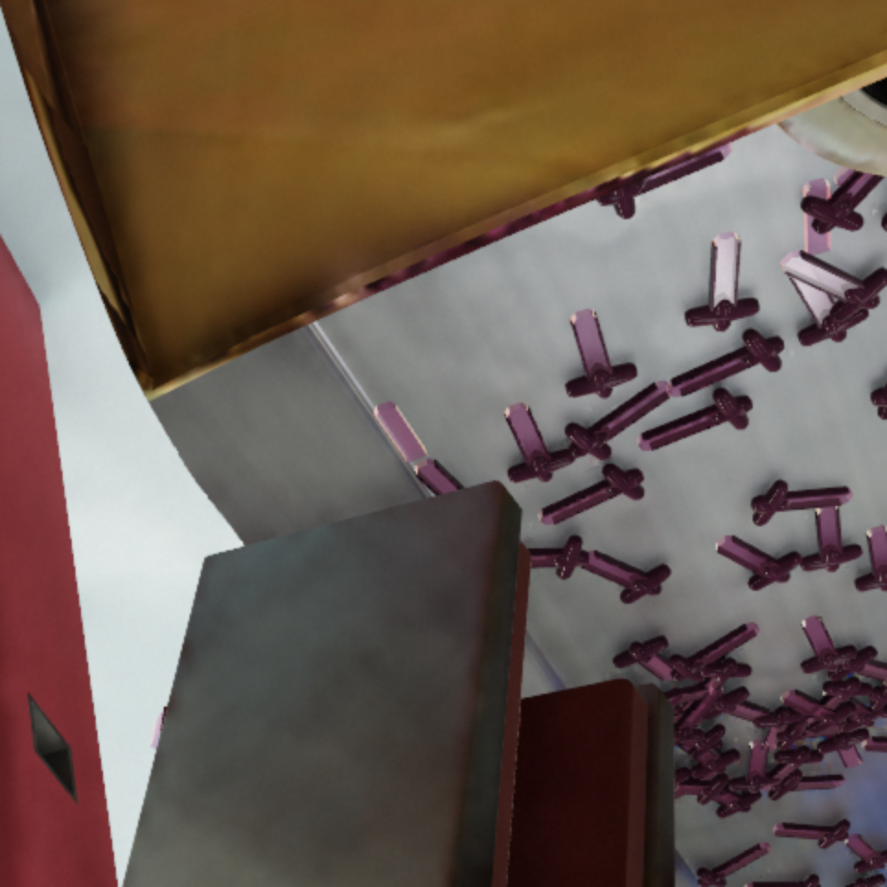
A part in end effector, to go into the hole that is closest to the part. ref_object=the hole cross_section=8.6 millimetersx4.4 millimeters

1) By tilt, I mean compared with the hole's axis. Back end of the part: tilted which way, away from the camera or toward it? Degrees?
Toward the camera, 20.4°
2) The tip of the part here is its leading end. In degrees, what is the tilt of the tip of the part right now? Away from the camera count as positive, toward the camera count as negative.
+20.4°
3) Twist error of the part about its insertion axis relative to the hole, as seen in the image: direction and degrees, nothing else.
clockwise 11.4°
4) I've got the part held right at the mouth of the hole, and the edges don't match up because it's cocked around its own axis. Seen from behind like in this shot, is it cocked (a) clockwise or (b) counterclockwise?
a
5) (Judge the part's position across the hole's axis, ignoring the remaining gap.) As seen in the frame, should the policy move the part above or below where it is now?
Above
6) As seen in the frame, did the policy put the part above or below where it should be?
Below
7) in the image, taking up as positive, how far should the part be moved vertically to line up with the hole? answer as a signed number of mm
+2.1 mm
